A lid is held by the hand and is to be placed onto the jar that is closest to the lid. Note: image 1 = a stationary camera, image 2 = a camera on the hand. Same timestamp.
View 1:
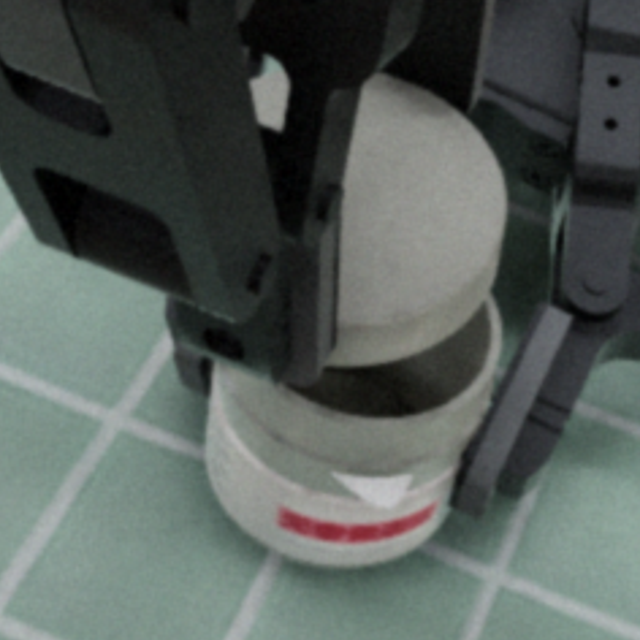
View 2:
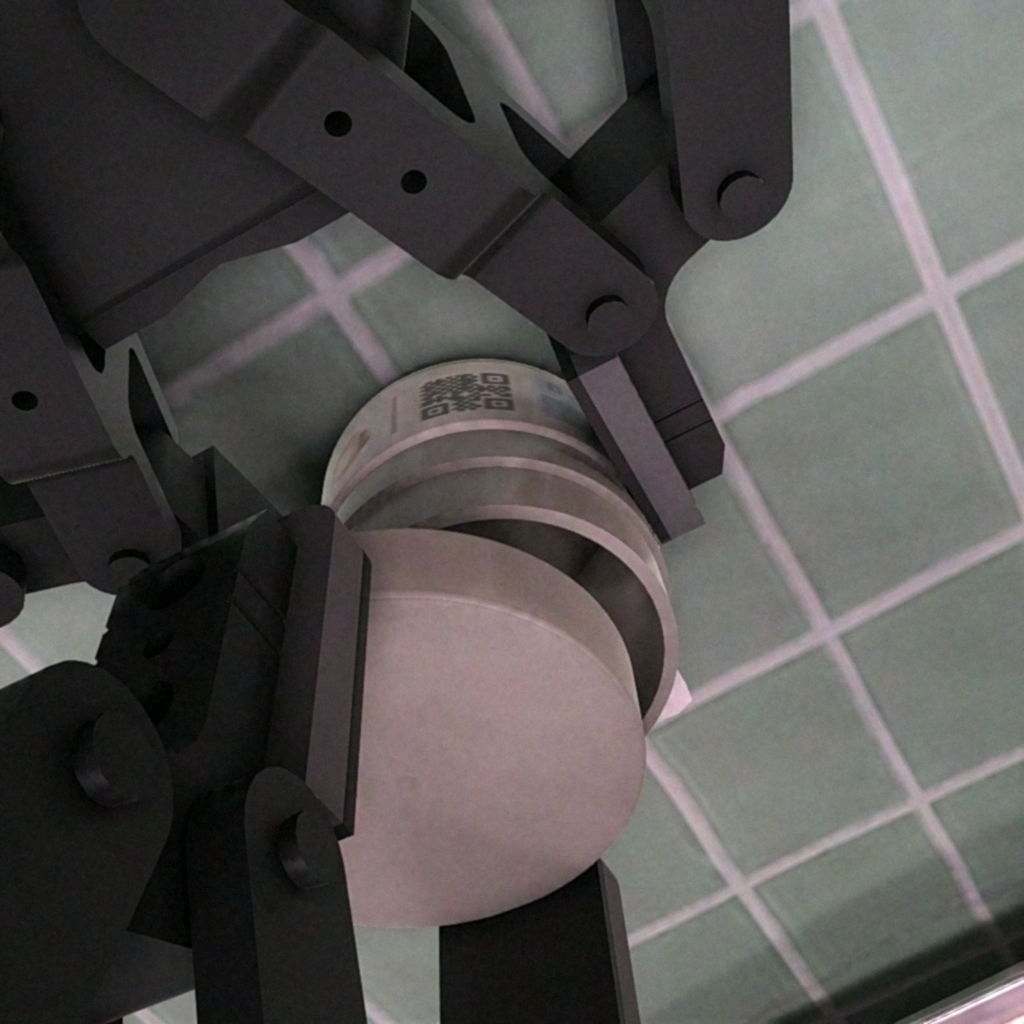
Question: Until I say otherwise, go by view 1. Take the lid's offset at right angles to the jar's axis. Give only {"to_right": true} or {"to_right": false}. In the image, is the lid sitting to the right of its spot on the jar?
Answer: {"to_right": false}
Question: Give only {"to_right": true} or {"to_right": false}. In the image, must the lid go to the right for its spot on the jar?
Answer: {"to_right": true}
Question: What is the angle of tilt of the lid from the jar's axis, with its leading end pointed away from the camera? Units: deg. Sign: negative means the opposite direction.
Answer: 4.3
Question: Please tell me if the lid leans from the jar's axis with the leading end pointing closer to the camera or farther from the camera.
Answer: farther
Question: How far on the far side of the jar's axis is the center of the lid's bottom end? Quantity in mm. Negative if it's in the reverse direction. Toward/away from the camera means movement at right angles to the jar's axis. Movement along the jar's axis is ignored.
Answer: 8.0
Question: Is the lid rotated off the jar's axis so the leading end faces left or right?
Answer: right
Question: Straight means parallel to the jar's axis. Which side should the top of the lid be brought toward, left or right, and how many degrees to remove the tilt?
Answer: Right, 5.6°
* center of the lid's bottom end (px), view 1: (338, 234)
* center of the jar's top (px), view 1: (368, 314)
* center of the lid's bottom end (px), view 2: (408, 708)
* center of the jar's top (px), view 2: (497, 667)
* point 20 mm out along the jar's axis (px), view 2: (509, 774)
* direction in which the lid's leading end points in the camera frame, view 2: [-0.06, -0.58, 0.81]
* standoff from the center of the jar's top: 8.5 mm
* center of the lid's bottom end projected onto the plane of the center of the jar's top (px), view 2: (408, 666)
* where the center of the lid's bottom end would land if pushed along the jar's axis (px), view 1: (331, 268)
